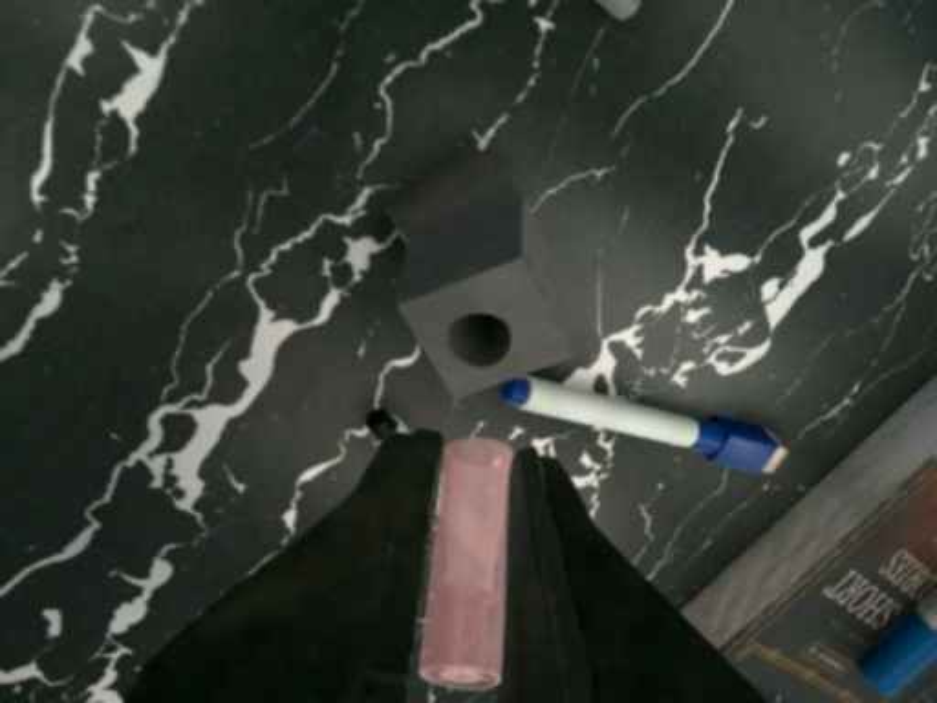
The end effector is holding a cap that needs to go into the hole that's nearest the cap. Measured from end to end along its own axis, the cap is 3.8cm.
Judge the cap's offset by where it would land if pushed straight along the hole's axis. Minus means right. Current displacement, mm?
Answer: -1.6 mm

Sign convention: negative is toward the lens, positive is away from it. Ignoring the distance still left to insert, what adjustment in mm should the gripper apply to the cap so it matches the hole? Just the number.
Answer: 5.3

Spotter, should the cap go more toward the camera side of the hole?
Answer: No

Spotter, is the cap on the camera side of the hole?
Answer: Yes

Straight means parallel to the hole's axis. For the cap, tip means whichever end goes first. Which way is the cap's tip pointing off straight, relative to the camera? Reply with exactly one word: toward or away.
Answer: toward

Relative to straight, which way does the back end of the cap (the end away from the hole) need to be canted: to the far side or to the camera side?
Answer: Camera side

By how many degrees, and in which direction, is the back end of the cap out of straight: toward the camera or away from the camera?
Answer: 21.7°, away from the camera
